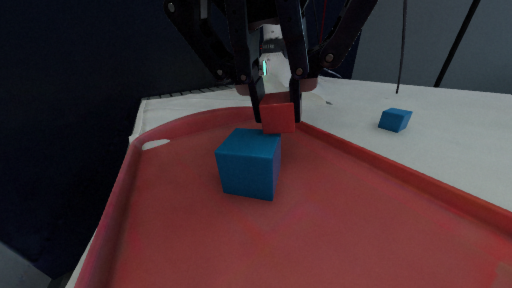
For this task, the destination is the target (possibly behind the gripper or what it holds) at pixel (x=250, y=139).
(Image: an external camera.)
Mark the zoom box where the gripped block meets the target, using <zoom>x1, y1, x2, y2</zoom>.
<zoom>190, 50, 380, 240</zoom>
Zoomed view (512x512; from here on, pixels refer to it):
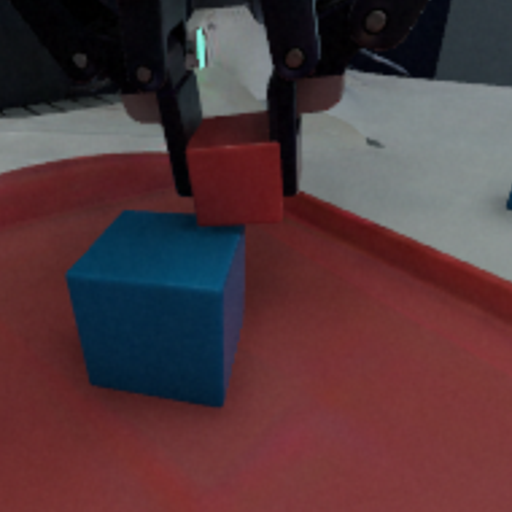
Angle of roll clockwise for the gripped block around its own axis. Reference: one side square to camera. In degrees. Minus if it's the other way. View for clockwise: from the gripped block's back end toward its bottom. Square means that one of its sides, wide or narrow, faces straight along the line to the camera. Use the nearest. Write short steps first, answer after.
Across its bottom, its midline runs from (202, 207) to (282, 202)
Square to the camera, that would run from (201, 209) to (281, 200)
So it's rolled about 5° clockwise
So: 5
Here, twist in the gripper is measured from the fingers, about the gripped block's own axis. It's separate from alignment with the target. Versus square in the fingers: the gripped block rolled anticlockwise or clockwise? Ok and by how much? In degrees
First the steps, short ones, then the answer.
Across its bottom, its midline runs from (202, 207) to (282, 202)
Square in the fingers, that would run from (203, 204) to (281, 205)
So it's rolled about 8° anticlockwise
So: anticlockwise, 8 degrees
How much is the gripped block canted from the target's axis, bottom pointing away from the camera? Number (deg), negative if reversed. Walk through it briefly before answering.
If it were straight, the gripped block would be seen about 67° from end-on
It's seen about 60° from end-on
Its back end leans 67 - 60 = 7° nearer to the camera, so its bottom points further from the camera
So: 7
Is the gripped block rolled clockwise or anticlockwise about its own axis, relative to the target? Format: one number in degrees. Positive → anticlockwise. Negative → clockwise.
5
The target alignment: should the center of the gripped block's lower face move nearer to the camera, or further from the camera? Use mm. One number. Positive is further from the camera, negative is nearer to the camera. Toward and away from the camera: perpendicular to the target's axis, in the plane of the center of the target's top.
-17.4
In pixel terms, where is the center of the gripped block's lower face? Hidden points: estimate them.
(241, 204)
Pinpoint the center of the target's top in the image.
(162, 241)
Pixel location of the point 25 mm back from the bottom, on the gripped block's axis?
(235, 140)
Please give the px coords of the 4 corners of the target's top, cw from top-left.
(122, 208), (245, 215), (221, 289), (62, 272)
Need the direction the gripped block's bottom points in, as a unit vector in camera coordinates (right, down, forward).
[0.17, 0.80, 0.58]
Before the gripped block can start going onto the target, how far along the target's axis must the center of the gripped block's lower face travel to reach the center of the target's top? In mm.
4.7 mm
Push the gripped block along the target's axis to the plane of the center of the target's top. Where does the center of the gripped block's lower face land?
(241, 216)
